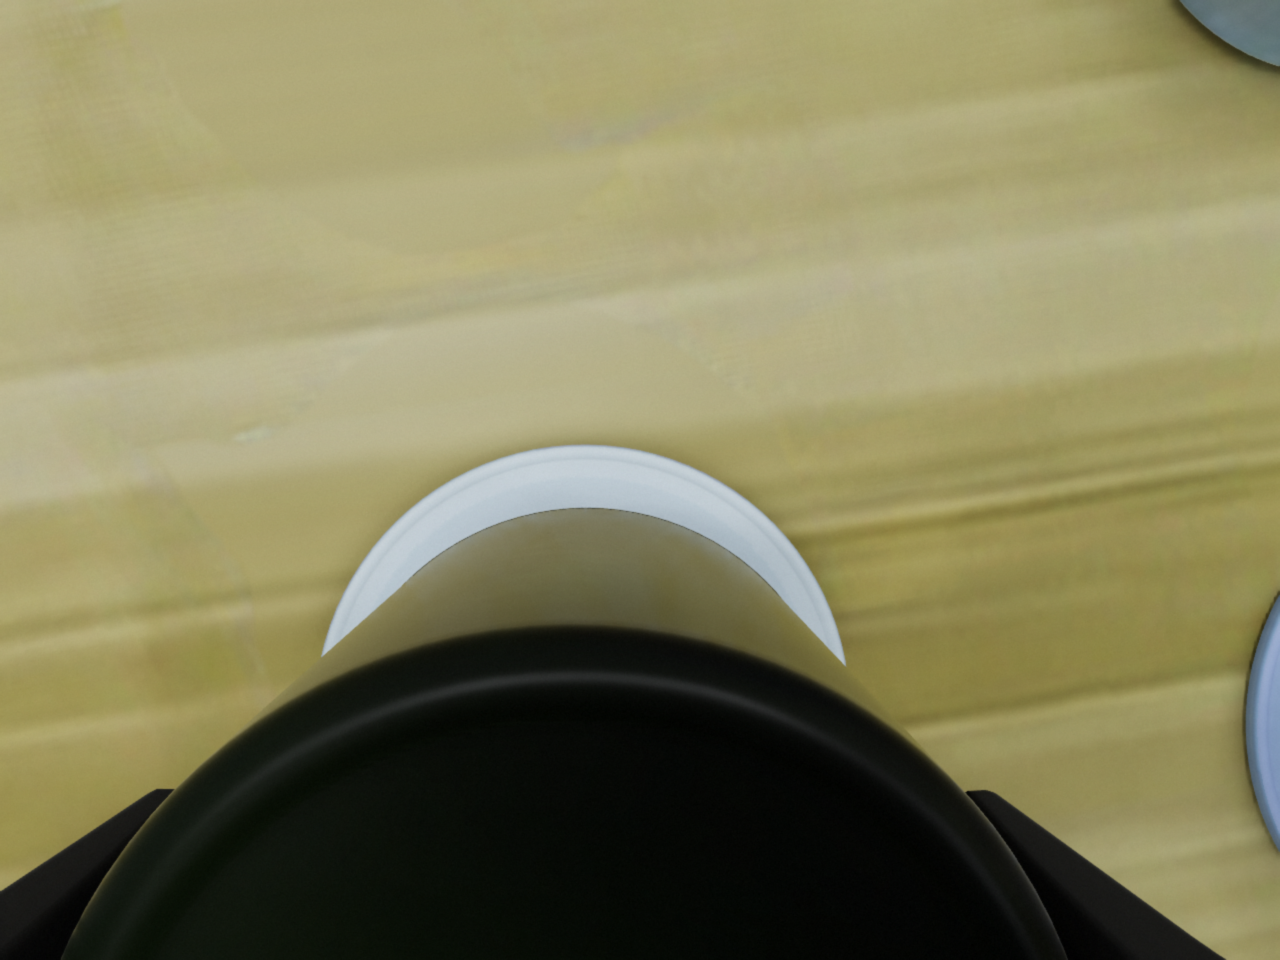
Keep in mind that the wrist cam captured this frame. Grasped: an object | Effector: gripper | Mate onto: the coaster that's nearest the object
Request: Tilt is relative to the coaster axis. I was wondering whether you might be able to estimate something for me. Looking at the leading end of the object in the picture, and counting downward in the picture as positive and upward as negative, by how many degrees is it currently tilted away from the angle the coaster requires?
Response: -3°
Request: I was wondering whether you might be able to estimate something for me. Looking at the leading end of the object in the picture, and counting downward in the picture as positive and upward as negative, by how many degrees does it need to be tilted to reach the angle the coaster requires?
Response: +3°
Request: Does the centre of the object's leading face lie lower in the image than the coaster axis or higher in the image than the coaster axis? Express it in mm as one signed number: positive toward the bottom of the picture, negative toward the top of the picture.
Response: 2
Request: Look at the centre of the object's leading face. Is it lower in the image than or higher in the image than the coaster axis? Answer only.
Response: Lower
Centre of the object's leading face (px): (587, 757)
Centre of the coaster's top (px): (585, 712)
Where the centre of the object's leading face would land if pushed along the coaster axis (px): (588, 723)
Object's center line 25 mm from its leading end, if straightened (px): (585, 807)
